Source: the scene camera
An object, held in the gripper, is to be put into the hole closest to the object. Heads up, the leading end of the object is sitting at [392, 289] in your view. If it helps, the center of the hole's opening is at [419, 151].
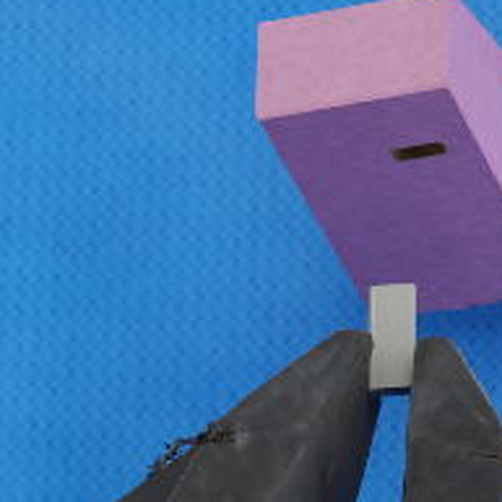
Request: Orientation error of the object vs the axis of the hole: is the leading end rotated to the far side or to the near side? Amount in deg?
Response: 0°

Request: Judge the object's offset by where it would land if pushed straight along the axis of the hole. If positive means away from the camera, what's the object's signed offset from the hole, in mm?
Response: -4.0 mm
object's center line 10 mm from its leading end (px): [391, 367]
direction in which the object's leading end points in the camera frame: [0.02, -0.82, 0.57]

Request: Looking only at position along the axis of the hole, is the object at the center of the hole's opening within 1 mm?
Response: no
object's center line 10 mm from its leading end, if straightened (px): [390, 367]
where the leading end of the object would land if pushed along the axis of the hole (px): [395, 129]
